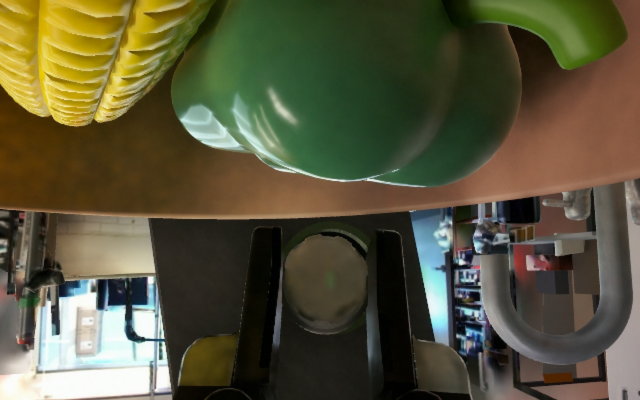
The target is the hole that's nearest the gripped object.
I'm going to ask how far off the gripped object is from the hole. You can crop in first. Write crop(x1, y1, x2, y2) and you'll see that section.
crop(250, 190, 450, 390)
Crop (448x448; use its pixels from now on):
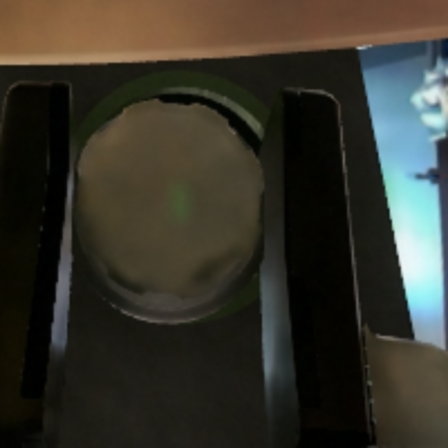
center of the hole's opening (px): (182, 195)
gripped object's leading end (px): (167, 214)
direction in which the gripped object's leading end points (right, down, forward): [0.01, 0.22, 0.97]
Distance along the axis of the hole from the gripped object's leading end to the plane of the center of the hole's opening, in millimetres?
Unclear when looking along the axis: about 2 to 18 mm. A side view would help.
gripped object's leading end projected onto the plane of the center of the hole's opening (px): (166, 210)
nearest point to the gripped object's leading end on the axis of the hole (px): (184, 198)
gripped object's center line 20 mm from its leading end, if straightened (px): (169, 224)
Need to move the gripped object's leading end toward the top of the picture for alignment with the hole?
yes
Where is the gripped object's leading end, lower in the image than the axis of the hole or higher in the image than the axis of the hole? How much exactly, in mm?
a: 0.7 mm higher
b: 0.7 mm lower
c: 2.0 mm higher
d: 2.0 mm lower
d
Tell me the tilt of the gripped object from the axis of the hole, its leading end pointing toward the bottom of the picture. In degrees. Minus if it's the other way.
6
